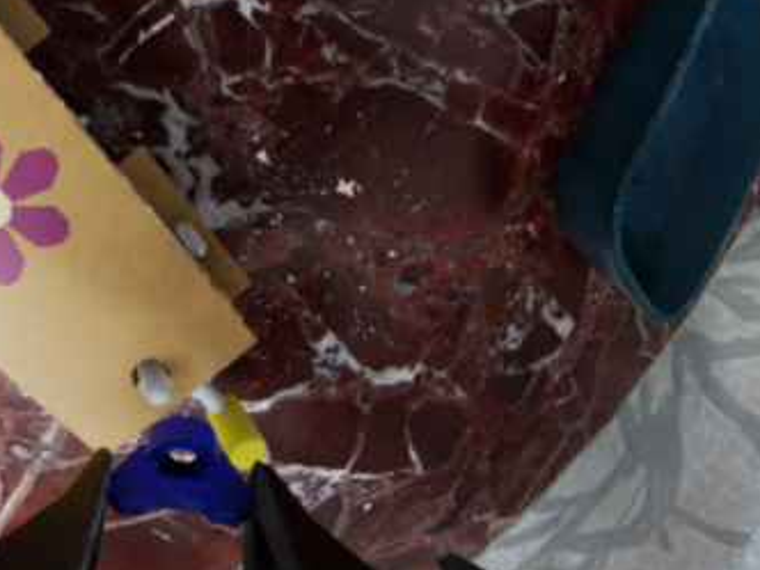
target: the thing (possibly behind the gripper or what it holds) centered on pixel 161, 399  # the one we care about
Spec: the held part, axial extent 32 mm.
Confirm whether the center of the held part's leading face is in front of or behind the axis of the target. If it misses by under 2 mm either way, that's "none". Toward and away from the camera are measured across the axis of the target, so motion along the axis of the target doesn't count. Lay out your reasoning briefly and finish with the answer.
Leading end at [181, 442], target at [161, 399]
Gap along the axis ≈ 29.8 mm
Pushed straight on, it lands at [160, 389]
Its miss has a component of 9.8 px toward the viewer
Scale that way ≈ 2.35 px/mm
Offset = 9.8 / 2.35 = 4.2 mm
Answer: In front

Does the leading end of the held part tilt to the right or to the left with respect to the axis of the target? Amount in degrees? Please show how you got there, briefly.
Leading end at [181, 442]
30 mm back along its center line: [179, 511]
If it were straight, that would be at [209, 511]
The difference has a component of 28.2 px to the left
At about 3.85 px/mm, that's 28.2 / 3.85 = 7.3 mm
Its back end leans asin(7.3 / 30) = 14° that way, so its leading end points to the right
Answer: 14° right

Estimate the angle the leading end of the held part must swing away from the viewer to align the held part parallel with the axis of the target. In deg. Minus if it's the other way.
-6

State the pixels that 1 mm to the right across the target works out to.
2.9
